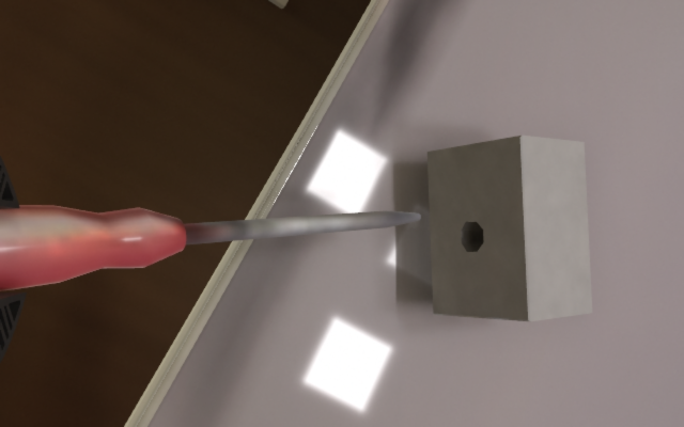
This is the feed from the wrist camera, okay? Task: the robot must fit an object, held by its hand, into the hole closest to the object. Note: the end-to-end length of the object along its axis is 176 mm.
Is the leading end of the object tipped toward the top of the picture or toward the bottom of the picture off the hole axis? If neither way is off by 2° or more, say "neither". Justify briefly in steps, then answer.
Leading end at (418, 216)
50 mm back along its center line: (309, 225)
If it were straight, that would be at (307, 216)
The difference has a component of 8.6 px toward the bottom of the picture
At about 3.08 px/mm, that's 8.6 / 3.08 = 2.8 mm
Its rear end leans asin(2.8 / 50) = 3° that way, so its leading end points toward the top of the picture
Answer: up
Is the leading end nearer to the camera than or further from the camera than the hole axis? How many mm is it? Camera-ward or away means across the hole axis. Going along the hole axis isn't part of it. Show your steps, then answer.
Leading end at (418, 216), hole at (471, 236)
Gap along the axis ≈ 25.0 mm
Pushed straight in, it lands at (465, 216)
Its miss has a component of 5.6 px further from the camera
Scale that way ≈ 1.95 px/mm
Offset = 5.6 / 1.95 = 2.9 mm
Answer: 2.9 mm further
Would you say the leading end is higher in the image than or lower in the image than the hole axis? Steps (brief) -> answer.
Leading end at (418, 216), hole at (471, 236)
Gap along the axis ≈ 25.0 mm
Pushed straight in, it lands at (465, 216)
Its miss has a component of 19.8 px toward the top of the picture
Scale that way ≈ 2.59 px/mm
Offset = 19.8 / 2.59 = 7.6 mm
Answer: higher
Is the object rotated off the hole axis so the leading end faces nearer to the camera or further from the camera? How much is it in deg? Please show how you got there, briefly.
If it were straight, the object would be seen about 46° from end-on
It's seen about 45° from end-on
Its rear end leans 46 - 45 = 1° nearer to the camera, so its leading end points further from the camera
Answer: 1° further
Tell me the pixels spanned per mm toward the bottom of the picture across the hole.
2.6
